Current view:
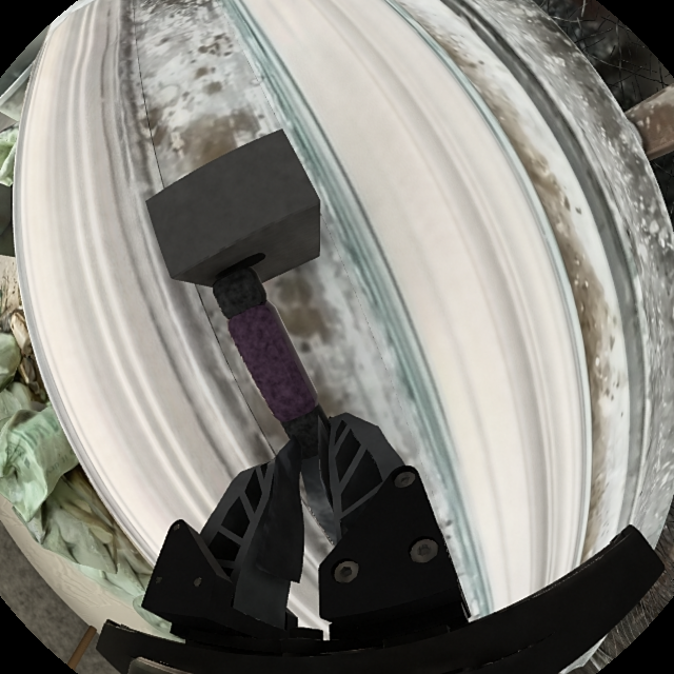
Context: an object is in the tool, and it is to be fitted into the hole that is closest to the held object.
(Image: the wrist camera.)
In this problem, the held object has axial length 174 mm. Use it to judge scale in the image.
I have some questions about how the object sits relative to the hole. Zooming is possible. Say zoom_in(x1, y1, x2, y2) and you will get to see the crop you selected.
zoom_in(140, 230, 380, 470)
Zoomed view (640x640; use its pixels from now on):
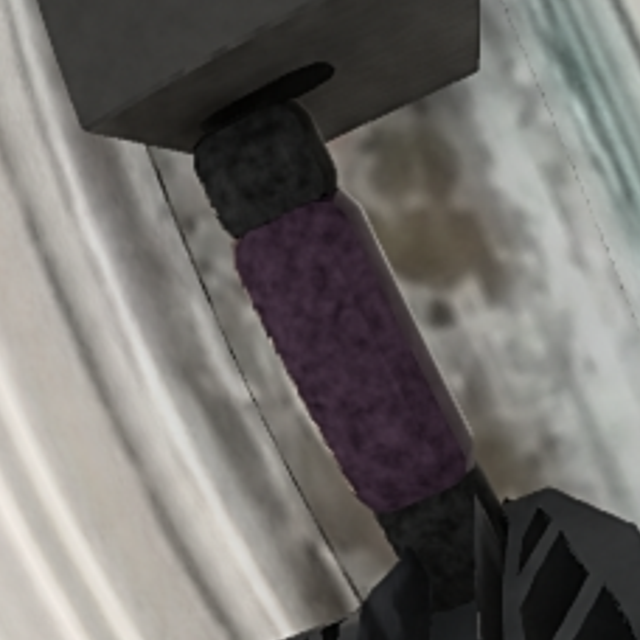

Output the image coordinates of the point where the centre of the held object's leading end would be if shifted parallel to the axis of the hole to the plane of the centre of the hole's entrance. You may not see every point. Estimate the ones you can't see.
[238, 109]

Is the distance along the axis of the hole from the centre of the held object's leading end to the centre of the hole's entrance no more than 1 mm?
Yes

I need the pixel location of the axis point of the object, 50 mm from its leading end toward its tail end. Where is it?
[391, 425]

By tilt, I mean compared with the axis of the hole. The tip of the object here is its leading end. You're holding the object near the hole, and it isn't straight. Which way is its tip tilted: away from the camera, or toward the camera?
toward

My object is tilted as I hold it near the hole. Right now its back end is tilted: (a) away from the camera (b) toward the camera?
a

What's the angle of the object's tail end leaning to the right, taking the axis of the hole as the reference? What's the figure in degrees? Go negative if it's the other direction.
0.3

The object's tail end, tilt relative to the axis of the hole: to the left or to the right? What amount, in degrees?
Right, 0.3 degrees

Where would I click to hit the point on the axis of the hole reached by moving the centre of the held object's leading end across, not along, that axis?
[270, 104]

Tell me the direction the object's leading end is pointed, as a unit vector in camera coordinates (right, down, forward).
[-0.40, -0.89, -0.22]

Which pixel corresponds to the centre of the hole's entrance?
[268, 99]

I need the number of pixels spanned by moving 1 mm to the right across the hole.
7.0

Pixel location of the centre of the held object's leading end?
[241, 115]
